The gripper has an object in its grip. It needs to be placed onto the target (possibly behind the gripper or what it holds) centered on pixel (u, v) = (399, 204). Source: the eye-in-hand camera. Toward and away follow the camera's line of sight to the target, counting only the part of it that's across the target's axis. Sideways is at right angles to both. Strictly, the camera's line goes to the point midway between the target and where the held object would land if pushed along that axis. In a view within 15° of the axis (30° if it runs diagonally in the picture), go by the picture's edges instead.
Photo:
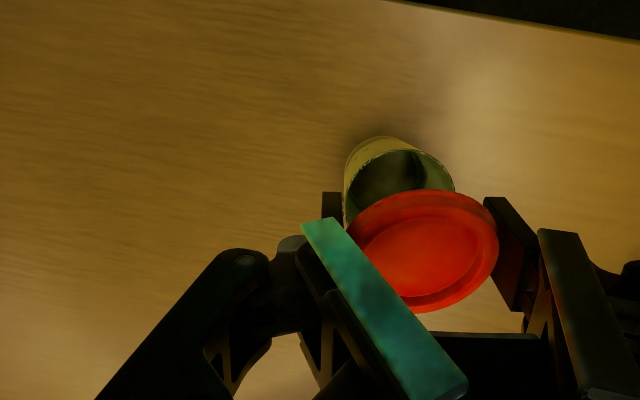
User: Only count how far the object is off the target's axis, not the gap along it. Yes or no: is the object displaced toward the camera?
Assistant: No
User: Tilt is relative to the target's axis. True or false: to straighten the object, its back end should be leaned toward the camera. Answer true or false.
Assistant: true
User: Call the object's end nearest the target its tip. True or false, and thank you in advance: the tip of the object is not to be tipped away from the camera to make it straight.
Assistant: False
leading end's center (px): (416, 249)
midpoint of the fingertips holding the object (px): (408, 215)
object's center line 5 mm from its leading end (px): (419, 260)
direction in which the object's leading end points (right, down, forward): [-0.01, -0.61, 0.79]
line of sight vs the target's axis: 18°
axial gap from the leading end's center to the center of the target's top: 34 mm
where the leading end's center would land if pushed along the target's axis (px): (403, 216)
